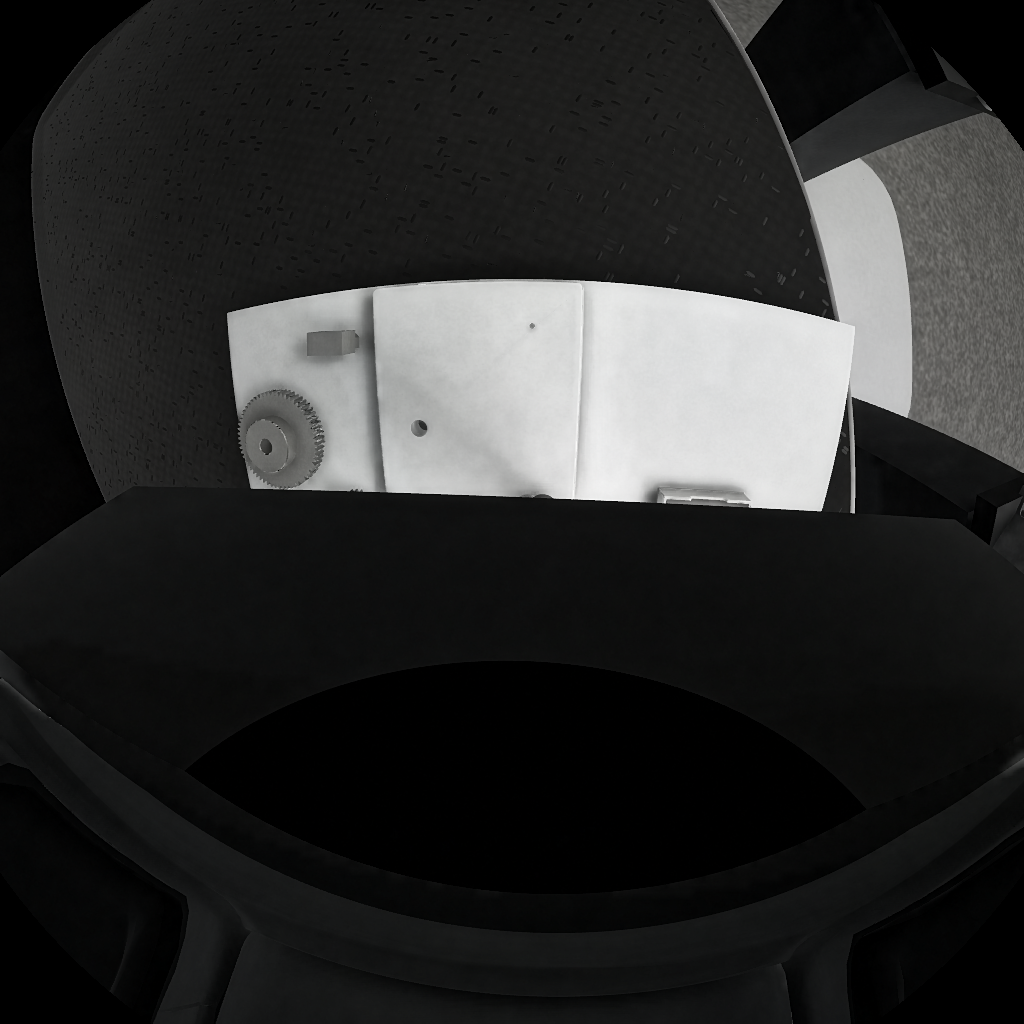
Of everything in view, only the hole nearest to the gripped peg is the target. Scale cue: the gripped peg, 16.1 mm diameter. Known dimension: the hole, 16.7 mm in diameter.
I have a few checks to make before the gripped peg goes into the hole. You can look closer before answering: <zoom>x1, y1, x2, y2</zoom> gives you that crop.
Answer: <zoom>490, 450, 600, 560</zoom>
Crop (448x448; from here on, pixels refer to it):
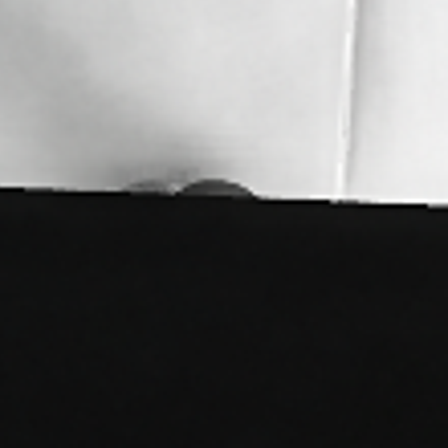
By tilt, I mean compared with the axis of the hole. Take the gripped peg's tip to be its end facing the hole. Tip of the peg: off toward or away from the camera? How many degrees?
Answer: Away, 8°
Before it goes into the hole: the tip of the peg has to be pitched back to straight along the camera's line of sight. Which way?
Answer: Toward the lens
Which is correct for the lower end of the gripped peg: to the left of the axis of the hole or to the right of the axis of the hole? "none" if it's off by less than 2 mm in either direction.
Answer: right
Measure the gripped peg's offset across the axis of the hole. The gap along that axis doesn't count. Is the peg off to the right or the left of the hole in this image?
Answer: The right
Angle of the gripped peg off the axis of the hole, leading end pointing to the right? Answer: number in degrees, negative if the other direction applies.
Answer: 0
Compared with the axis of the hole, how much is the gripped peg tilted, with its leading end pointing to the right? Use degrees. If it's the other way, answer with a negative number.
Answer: 0
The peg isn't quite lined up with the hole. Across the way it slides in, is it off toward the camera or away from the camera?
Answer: toward
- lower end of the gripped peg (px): (214, 239)
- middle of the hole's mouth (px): (156, 239)
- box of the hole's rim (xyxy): [94, 181, 219, 296]
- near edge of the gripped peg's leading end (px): (221, 179)
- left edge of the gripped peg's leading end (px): (152, 232)
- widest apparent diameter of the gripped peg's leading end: 124 px
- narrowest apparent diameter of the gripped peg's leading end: 119 px
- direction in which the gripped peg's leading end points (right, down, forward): [0.08, -0.28, 0.96]
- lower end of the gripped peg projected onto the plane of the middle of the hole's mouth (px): (215, 221)
